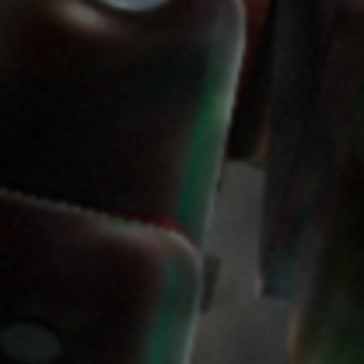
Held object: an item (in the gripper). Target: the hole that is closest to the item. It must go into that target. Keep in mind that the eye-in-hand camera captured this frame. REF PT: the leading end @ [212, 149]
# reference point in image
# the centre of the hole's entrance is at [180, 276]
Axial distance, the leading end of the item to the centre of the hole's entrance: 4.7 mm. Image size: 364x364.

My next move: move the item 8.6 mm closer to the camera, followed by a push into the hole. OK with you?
Not yet. Tilt the item's back end 2 deg right and 16 deg closer to the camera, pivoting on its leading end. Then make that move, and slide it straight in.
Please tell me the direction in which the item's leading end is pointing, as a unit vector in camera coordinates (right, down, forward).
[-0.20, 0.96, 0.21]
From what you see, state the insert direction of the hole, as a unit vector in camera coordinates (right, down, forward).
[-0.21, 0.86, 0.47]
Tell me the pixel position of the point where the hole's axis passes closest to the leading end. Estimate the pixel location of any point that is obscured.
[196, 216]
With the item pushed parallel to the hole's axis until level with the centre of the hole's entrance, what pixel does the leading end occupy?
[196, 208]
